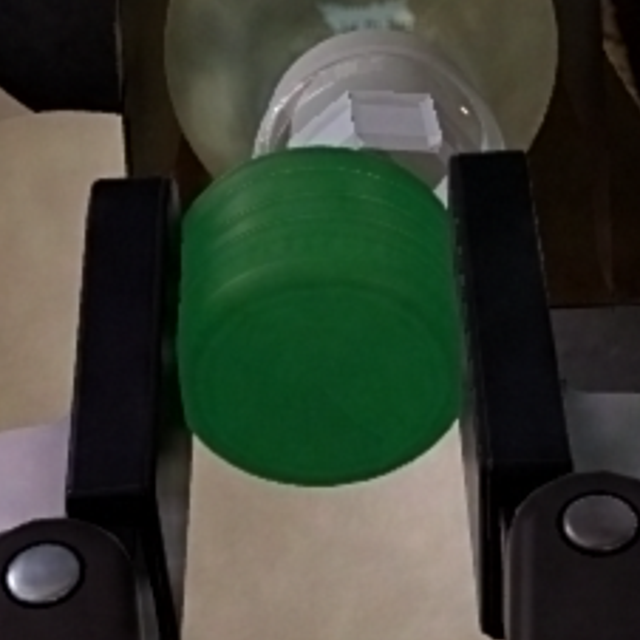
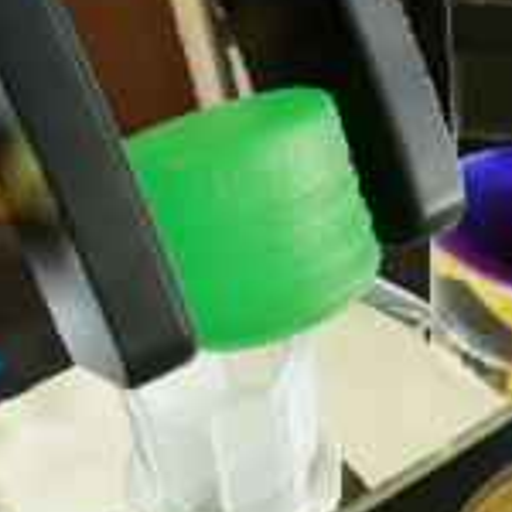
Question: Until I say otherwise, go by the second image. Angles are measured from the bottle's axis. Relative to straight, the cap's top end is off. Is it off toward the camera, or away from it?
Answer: away
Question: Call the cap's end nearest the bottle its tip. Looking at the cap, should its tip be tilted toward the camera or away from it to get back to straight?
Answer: away
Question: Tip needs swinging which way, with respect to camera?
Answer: Away from the camera.
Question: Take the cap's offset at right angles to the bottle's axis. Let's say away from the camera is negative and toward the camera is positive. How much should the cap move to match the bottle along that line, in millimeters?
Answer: +2.8 mm
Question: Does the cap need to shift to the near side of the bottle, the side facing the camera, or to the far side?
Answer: near
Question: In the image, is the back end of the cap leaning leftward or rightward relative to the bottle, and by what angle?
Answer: Leftward, 7°
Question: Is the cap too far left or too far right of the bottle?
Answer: right
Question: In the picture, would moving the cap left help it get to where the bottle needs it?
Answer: Yes
